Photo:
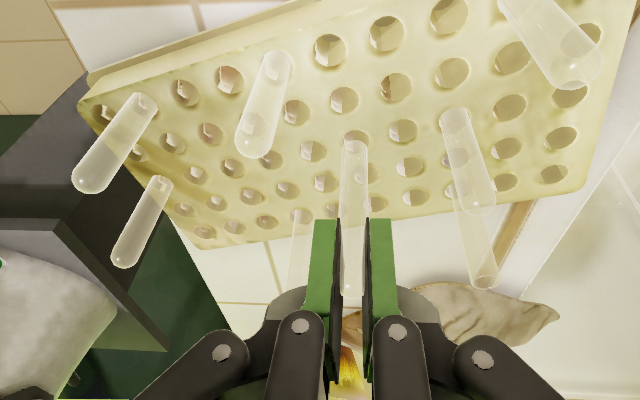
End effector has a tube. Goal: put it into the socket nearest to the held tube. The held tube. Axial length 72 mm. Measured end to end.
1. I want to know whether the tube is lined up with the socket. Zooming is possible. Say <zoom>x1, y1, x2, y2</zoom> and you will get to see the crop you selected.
<zoom>280, 70, 420, 210</zoom>
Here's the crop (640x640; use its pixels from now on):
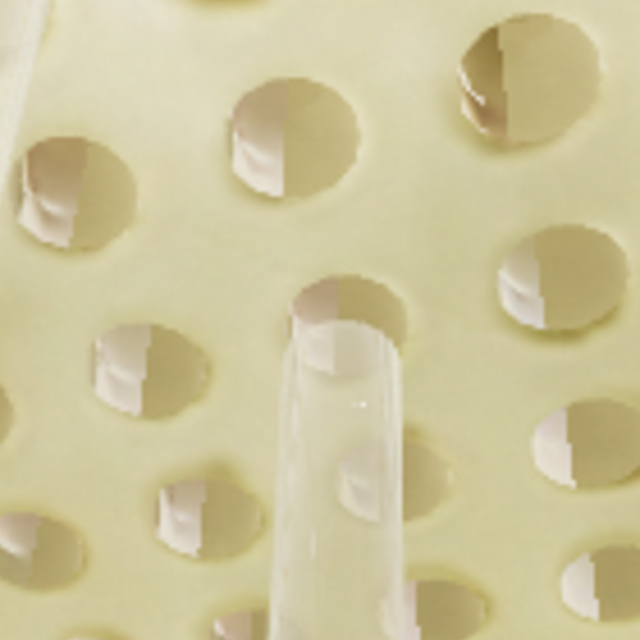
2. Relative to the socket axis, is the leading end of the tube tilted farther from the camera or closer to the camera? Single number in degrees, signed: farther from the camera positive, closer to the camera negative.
0
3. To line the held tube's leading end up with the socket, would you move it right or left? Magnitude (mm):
Right, 0.4 mm
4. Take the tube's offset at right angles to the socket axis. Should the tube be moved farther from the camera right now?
No
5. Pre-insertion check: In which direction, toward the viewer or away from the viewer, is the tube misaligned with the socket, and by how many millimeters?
Away from the viewer, 1.9 mm
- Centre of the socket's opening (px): (346, 326)
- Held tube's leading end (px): (341, 363)
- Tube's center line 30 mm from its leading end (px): (337, 589)
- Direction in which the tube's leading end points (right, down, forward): [0.07, -0.74, 0.67]
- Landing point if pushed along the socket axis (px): (341, 341)
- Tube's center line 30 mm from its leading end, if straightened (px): (338, 588)
